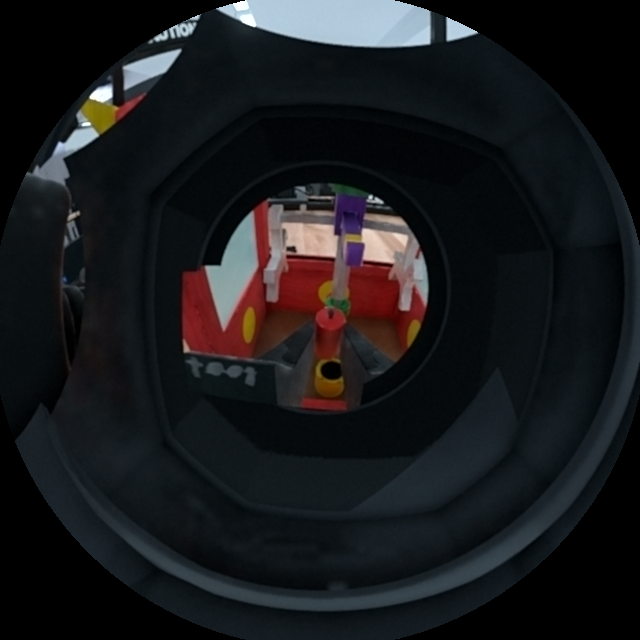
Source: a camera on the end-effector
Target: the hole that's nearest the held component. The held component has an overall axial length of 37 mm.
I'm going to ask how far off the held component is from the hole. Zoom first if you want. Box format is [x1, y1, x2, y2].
[260, 290, 390, 420]
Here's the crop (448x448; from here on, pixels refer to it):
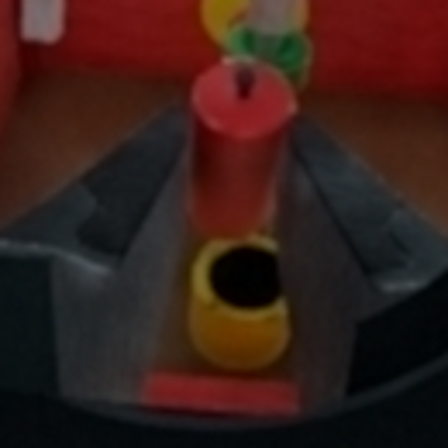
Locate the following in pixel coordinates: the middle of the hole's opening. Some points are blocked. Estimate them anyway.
[247, 276]
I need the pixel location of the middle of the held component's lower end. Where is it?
[228, 208]
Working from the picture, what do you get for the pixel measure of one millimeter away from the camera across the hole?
4.4
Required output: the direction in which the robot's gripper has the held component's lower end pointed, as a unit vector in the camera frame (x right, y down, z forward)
[-0.04, 0.61, 0.79]
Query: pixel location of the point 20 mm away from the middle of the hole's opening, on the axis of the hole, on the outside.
[258, 206]
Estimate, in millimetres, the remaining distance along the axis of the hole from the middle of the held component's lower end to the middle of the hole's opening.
13.8 mm
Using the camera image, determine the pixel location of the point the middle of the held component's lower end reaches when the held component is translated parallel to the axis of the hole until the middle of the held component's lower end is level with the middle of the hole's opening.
[222, 255]
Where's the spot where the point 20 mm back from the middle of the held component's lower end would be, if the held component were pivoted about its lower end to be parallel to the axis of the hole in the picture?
[237, 125]
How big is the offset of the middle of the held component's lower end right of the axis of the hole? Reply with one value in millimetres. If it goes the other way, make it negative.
-5.1
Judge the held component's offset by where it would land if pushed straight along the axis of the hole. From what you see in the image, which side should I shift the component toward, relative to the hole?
The right
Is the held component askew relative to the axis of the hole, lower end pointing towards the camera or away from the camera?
Away
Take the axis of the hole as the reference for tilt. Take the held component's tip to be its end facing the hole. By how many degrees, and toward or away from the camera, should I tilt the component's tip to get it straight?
10.0 degrees, toward the camera.
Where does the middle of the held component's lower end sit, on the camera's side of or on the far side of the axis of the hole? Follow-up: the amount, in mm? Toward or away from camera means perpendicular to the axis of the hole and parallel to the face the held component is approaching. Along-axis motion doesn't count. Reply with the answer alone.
4.0 mm to the far side
